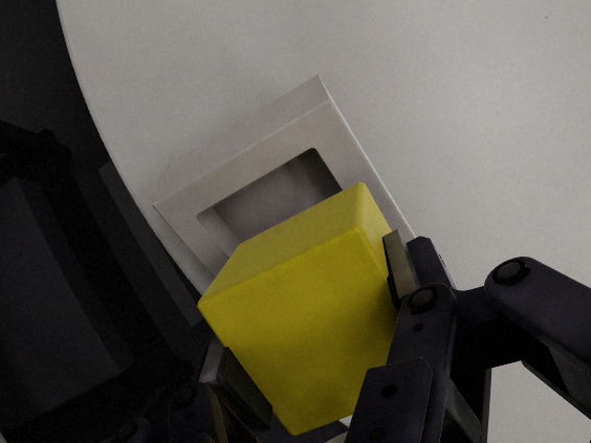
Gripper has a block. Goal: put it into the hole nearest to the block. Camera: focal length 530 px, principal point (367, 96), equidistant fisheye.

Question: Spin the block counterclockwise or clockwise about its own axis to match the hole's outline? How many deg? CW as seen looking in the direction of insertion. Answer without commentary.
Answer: counterclockwise, 1°

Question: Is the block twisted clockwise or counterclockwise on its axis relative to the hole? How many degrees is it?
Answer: clockwise, 1°

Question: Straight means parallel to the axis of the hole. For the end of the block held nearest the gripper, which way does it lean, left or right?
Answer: left

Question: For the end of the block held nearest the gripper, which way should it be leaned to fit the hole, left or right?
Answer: right

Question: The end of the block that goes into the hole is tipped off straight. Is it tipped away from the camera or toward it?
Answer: away

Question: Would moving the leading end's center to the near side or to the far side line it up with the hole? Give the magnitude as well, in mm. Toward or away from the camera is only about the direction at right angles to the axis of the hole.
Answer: near side, 6.9 mm

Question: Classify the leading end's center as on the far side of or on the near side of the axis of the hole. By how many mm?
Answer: far side, 6.9 mm

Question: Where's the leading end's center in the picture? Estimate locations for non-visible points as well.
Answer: (334, 274)

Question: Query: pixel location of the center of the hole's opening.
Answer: (290, 232)

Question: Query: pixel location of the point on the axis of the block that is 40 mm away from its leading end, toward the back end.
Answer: (326, 329)

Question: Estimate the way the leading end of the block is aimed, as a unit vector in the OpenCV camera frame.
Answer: [0.00, -0.06, 1.00]

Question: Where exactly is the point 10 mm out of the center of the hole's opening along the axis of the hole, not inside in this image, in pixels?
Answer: (292, 247)

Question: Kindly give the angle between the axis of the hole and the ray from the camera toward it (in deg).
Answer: 34°

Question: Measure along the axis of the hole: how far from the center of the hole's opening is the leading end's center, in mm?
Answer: 21.4 mm

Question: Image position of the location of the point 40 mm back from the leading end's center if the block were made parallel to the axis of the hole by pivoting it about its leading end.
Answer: (360, 357)

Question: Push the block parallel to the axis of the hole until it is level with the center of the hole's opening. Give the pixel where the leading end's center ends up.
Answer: (324, 239)
